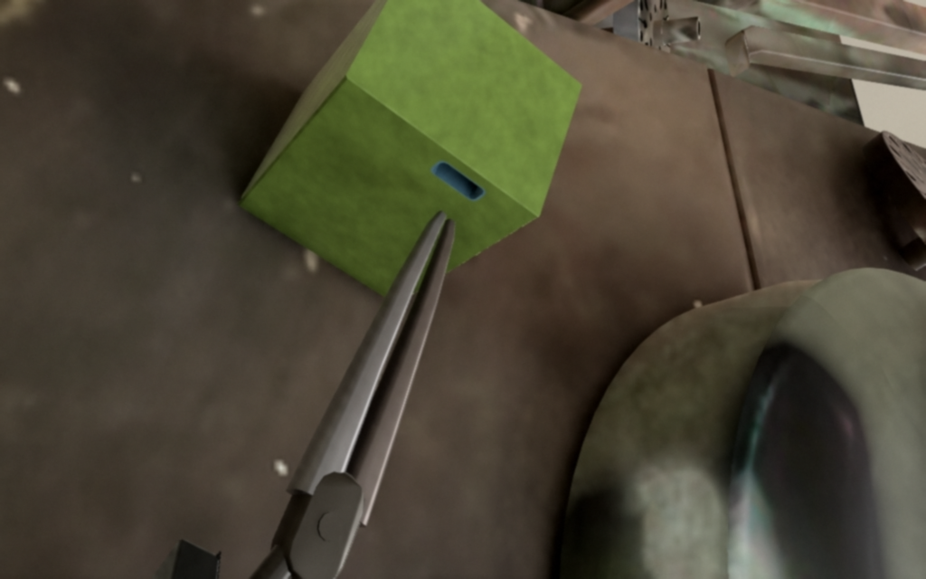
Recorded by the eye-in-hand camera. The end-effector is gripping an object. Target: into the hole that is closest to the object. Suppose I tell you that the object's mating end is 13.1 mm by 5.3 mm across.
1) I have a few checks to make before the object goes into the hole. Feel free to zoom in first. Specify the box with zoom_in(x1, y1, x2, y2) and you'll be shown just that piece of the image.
zoom_in(350, 140, 580, 370)
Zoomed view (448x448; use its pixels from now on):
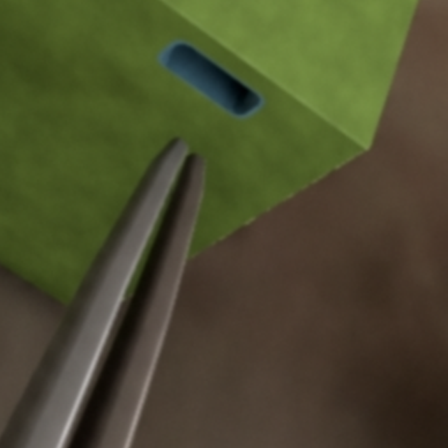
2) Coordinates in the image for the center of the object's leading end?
(187, 150)
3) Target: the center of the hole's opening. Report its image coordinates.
(211, 80)
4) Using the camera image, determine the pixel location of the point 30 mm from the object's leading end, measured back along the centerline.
(114, 332)
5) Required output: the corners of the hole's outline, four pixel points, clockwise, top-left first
(157, 60), (181, 39), (265, 99), (239, 118)
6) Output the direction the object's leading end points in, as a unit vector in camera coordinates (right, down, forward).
[0.30, -0.81, 0.50]
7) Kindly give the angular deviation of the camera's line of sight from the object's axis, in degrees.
56°
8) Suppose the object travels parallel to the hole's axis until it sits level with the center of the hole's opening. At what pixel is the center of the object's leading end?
(201, 115)
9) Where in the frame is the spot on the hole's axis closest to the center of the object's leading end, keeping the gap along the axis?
(196, 115)
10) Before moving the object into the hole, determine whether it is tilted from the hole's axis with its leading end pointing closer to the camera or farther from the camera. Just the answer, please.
Closer
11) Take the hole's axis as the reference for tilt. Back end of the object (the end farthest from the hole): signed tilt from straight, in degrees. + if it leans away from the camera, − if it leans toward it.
2°
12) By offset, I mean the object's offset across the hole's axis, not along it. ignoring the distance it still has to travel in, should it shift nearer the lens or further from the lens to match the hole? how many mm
nearer the lens, 8 mm
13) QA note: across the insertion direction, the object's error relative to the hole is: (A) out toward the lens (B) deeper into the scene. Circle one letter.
B
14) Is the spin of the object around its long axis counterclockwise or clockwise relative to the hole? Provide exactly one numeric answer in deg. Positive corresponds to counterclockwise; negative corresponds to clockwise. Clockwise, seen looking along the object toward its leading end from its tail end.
-9
